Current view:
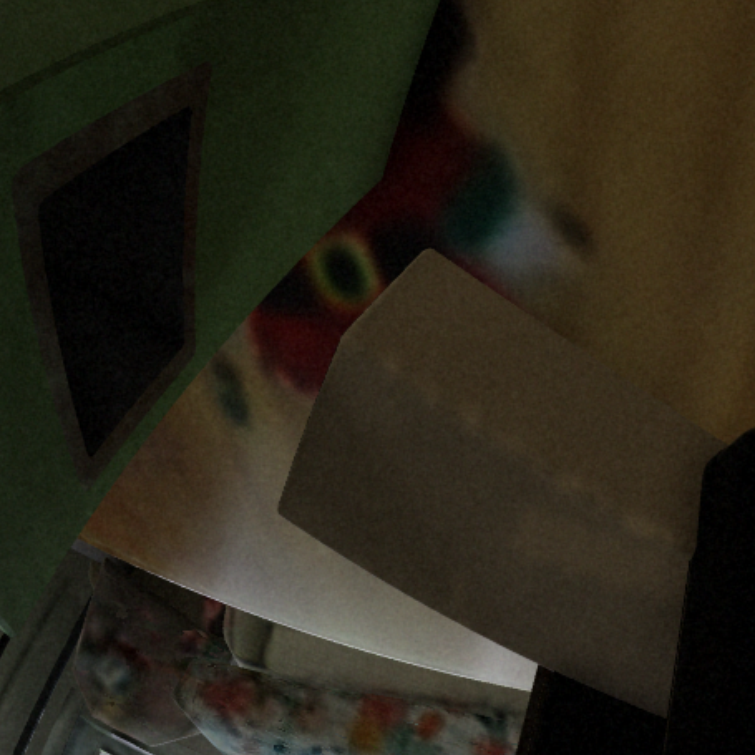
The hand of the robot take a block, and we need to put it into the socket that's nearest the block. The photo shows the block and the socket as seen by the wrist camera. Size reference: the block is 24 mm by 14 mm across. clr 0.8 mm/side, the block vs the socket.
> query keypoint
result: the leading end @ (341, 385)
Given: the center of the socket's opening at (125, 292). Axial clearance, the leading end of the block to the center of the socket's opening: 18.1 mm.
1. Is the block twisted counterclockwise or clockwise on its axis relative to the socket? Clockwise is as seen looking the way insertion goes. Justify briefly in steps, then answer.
Across its leading end, its midline runs from (298, 438) to (378, 340)
Matched to the socket, that would run from (297, 442) to (380, 337)
So it's rolled about 4° clockwise
=> Clockwise

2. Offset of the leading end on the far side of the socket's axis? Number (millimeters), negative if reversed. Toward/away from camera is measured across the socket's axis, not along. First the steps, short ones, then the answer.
Leading end at (341, 385), socket at (125, 292)
Gap along the axis ≈ 18.1 mm
Pushed straight in, it lands at (171, 294)
Its miss has a component of 42.7 px farther from the camera
Scale that way ≈ 5.61 px/mm
Offset = 42.7 / 5.61 = 7.6 mm
=> 7.6

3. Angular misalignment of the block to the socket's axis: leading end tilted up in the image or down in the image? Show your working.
Leading end at (341, 385)
30 mm back along its center line: (639, 567)
If it were straight, that would be at (666, 526)
The difference has a component of 48.0 px down in the image
At about 11.2 px/mm, that's 48.0 / 11.2 = 4.3 mm
Its back end leans asin(4.3 / 30) = 8° that way, so its leading end points up in the image
=> Up

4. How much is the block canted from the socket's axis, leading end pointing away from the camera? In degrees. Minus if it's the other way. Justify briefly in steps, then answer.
If it were straight, the block would be seen about 78° from end-on
It's seen about 82° from end-on
Its back end leans 82 - 78 = 4° farther from the camera, so its leading end points closer to the camera
=> -4

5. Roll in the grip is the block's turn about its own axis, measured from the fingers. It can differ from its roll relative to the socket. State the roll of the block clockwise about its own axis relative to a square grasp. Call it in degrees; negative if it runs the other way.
3

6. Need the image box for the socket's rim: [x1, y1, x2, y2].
[37, 103, 192, 460]

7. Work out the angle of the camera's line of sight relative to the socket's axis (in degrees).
59

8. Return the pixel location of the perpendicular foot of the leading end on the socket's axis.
(313, 396)
